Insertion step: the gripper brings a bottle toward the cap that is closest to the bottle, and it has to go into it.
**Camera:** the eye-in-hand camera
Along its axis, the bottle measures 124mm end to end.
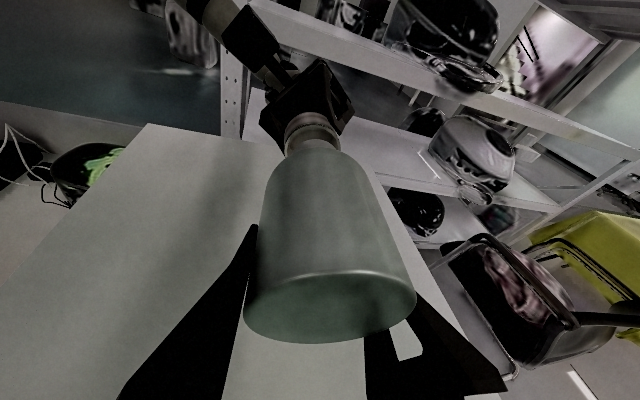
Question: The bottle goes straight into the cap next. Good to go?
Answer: Not yet. Swing the bottle's tail end 3 deg right and 3 deg away from the camera, pivoting on its leading end. Then slide it straight in.
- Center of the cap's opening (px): (313, 152)
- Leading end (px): (314, 162)
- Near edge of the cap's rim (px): (308, 127)
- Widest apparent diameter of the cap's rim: 52 px
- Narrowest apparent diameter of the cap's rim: 45 px
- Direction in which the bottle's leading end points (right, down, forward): [-0.07, -0.66, 0.75]
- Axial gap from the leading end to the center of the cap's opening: 16.3 mm
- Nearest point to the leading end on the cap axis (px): (314, 162)
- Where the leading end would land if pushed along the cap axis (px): (313, 151)
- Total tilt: 4 deg
